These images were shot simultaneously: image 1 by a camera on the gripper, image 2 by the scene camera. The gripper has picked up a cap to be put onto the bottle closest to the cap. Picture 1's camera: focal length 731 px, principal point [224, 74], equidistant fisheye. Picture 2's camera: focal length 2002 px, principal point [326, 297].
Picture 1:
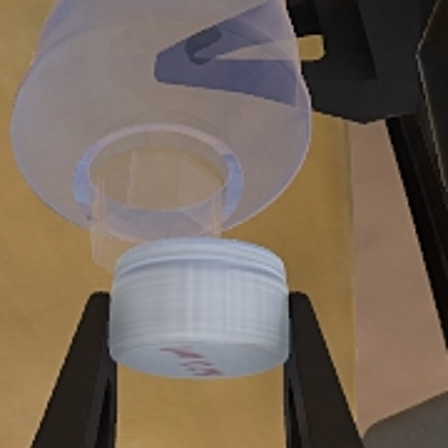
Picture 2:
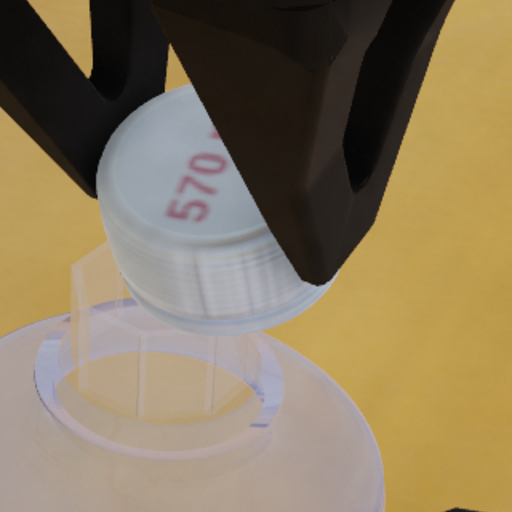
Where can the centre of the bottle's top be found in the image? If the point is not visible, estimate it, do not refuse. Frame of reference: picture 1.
[155, 248]
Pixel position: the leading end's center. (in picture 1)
[200, 268]
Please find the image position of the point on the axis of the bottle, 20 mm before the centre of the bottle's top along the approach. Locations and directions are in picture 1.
[150, 332]
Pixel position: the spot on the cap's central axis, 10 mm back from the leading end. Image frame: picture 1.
[199, 318]
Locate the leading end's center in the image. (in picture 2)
[233, 249]
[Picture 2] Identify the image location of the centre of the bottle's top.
[165, 280]
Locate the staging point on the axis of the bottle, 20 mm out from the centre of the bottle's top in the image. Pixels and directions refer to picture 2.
[170, 162]
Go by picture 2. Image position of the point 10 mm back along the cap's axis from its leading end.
[224, 201]
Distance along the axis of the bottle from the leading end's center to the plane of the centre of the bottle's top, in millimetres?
7.4 mm
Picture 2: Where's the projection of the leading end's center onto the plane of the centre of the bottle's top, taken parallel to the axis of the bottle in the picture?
[230, 292]
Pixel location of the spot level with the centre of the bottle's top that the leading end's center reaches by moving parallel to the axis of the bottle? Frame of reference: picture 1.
[200, 238]
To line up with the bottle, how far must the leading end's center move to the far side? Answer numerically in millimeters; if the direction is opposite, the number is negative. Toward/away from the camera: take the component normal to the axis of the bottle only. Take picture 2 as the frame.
2.0
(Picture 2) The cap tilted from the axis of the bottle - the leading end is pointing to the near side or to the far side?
Far side
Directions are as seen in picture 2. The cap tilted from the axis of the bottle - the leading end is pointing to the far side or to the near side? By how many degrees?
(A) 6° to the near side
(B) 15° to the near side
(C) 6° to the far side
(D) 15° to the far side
D
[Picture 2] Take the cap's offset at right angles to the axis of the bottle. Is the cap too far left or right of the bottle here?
right
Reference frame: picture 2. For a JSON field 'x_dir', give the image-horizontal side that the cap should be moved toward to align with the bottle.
left
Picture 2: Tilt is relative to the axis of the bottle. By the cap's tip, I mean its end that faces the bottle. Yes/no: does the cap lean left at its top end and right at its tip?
yes
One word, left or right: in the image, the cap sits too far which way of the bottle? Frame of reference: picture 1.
right
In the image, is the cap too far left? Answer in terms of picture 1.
No
